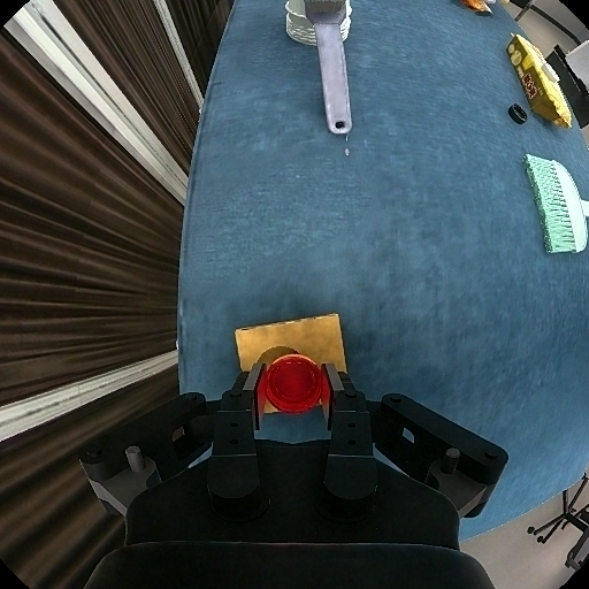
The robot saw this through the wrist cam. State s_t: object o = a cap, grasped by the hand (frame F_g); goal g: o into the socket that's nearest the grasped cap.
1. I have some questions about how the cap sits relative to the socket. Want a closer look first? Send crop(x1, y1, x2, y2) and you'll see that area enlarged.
crop(240, 320, 360, 440)
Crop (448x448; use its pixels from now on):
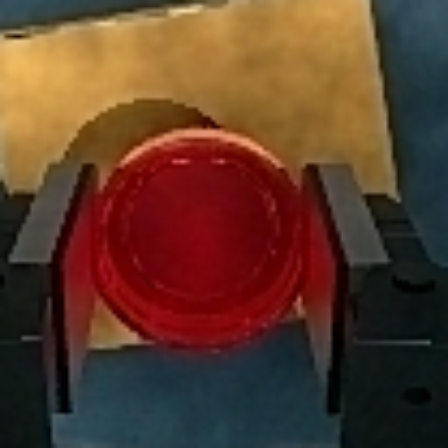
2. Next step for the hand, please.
Move the cap 0.009 m left and 0.002 m toward the bottom of the picture. Then guide it straight in.
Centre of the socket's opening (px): [152, 194]
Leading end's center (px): [199, 226]
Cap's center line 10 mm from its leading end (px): [200, 244]
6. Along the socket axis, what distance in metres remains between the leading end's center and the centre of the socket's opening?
Hard to tell when looking along the axis: about 0.015 to 0.035 m. A look from the side would help.
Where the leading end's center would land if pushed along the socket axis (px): [199, 182]
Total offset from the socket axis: 0.009 m
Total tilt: 1°
